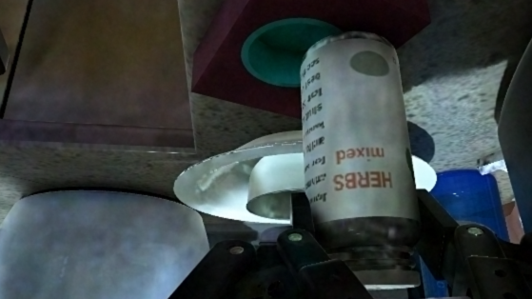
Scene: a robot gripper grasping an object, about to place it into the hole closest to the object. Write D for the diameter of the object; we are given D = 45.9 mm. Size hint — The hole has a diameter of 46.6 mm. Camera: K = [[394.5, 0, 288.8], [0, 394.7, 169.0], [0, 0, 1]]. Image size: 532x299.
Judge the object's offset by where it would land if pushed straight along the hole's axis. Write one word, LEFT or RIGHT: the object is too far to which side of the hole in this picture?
RIGHT
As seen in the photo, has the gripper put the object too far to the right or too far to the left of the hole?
It has put it too far to the right.
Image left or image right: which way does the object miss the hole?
Image right
